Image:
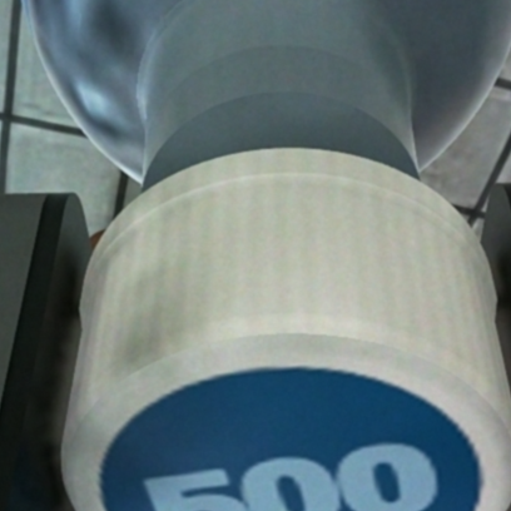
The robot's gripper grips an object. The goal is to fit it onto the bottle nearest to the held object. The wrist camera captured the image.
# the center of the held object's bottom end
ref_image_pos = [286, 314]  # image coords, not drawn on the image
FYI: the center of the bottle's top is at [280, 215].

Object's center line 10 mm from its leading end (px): [288, 413]
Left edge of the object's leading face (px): [86, 319]
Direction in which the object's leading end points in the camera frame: [0.02, -0.71, 0.71]
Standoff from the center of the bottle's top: 14.8 mm
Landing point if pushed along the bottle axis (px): [282, 197]
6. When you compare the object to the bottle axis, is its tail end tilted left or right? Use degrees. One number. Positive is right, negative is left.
-0.8
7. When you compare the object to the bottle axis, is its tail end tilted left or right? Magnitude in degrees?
0.8 degrees left
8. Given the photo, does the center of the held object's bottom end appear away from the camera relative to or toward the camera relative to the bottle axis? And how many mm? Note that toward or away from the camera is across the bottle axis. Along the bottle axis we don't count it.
2.0 mm toward
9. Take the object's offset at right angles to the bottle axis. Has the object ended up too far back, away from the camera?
No
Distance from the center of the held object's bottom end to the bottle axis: 2.0 mm
